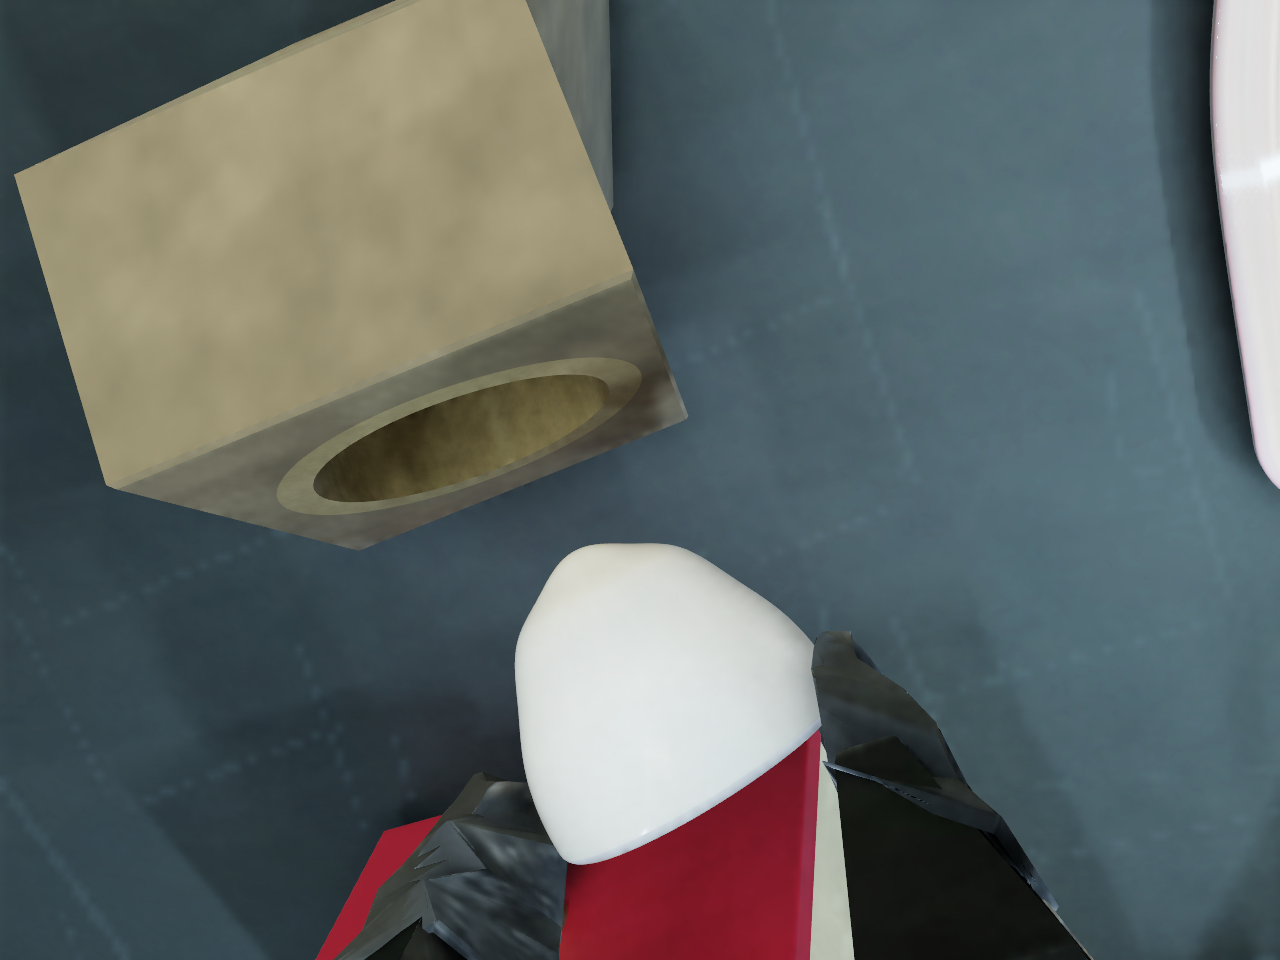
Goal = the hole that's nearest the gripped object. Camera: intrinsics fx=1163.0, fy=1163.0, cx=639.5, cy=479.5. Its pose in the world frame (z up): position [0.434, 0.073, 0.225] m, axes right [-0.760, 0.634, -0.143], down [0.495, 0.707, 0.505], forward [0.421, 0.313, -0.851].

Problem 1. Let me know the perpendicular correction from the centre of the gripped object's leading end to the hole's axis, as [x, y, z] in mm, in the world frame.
[10.0, -0.4, -1.3]
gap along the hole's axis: 19 mm
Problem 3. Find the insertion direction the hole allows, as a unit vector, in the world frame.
[-0.11, -0.82, -0.57]
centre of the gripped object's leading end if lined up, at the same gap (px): (515, 580)
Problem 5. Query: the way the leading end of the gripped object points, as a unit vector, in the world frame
[0.00, -0.91, -0.42]
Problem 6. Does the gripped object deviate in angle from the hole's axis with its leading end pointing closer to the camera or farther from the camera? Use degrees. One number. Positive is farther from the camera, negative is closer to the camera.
-5
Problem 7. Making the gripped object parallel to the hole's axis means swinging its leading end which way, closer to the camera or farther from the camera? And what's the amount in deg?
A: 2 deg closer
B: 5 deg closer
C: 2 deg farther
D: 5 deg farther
D
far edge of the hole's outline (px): (480, 474)
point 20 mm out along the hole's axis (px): (516, 585)
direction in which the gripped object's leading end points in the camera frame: [-0.51, -0.85, 0.07]
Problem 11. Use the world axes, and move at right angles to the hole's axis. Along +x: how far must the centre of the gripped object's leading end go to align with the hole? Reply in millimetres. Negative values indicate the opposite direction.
10
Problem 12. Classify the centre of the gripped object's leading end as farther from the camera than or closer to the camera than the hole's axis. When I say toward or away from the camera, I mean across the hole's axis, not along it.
closer
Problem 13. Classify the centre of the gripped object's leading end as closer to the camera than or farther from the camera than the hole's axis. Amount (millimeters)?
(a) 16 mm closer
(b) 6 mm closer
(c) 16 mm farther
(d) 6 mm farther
b
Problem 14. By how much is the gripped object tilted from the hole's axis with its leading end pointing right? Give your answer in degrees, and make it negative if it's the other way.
-10
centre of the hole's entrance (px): (465, 442)
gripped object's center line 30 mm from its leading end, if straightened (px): (660, 787)
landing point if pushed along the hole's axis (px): (519, 409)
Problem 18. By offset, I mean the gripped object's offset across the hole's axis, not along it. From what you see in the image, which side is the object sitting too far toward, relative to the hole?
The right
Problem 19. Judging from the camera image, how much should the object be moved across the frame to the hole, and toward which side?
8 mm toward the left
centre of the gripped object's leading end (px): (572, 552)
